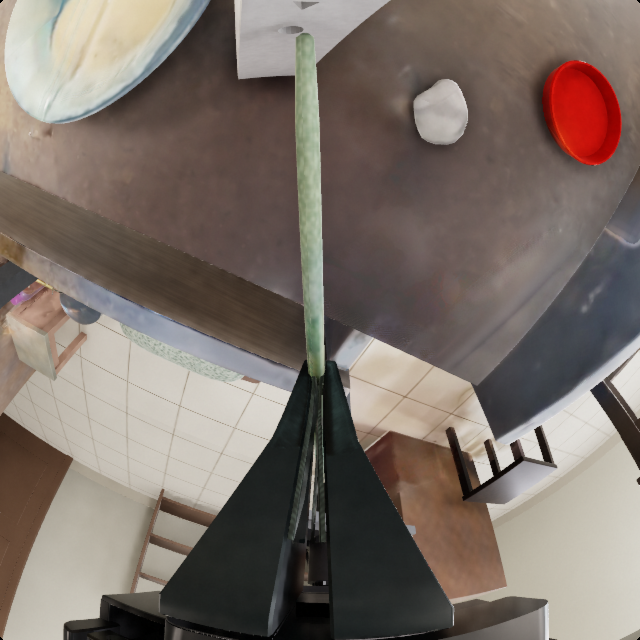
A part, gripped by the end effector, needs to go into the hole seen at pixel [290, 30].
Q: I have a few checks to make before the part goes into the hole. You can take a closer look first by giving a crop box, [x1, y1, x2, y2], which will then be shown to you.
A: [210, 0, 360, 150]
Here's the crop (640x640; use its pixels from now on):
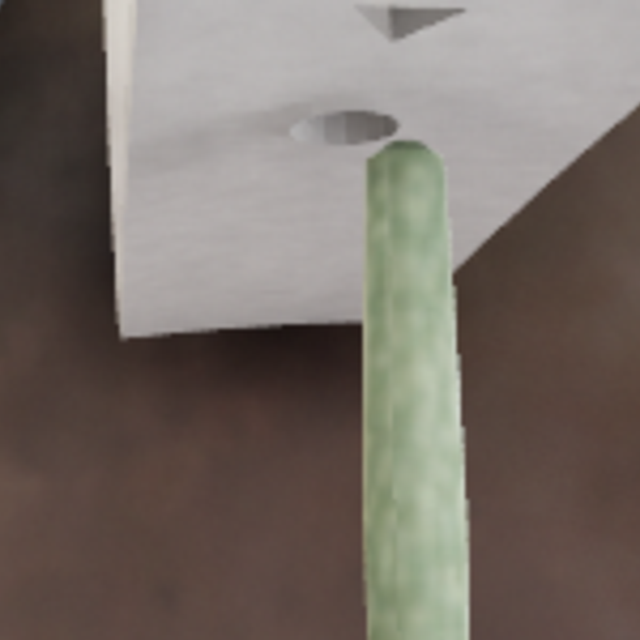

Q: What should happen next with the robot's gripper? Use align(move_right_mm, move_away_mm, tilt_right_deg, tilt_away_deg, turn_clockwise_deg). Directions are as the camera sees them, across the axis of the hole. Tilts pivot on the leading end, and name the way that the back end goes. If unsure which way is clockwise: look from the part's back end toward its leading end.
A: align(-3.0, 5.3, 1, 0, 0)
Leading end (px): x=404, y=145
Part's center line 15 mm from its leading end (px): x=411, y=405
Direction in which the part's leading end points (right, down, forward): [-0.02, -0.84, -0.53]
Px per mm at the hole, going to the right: 18.8
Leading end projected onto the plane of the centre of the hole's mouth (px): x=401, y=92
